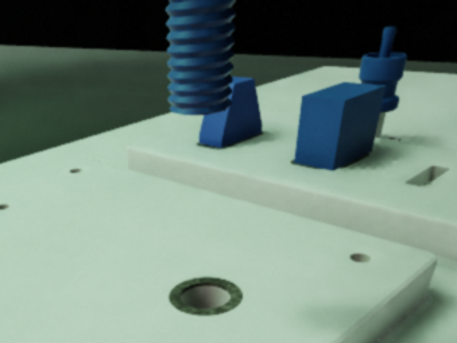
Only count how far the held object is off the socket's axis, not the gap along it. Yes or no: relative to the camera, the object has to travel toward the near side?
No
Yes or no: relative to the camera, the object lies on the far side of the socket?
No
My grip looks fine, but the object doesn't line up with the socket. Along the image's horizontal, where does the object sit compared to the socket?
To the left of it.
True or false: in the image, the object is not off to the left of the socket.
False
